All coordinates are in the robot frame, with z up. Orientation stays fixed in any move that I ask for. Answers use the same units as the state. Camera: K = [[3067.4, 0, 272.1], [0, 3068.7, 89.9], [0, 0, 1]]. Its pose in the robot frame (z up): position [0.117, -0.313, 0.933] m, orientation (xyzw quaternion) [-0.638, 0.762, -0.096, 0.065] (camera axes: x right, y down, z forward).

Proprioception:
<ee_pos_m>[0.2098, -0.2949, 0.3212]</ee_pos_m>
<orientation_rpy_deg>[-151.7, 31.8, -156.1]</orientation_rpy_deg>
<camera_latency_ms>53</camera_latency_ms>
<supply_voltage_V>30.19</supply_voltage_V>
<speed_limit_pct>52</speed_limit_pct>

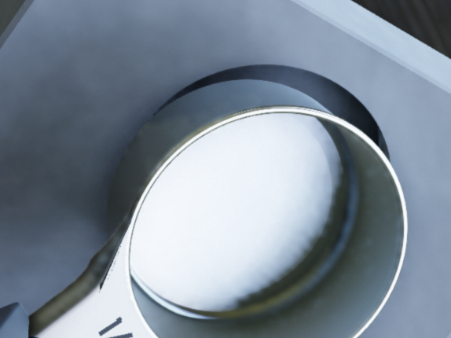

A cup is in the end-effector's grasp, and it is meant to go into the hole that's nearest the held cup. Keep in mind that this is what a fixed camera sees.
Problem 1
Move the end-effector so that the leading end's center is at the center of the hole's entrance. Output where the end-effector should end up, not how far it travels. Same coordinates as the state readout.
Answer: [0.2140, -0.3014, 0.3090]
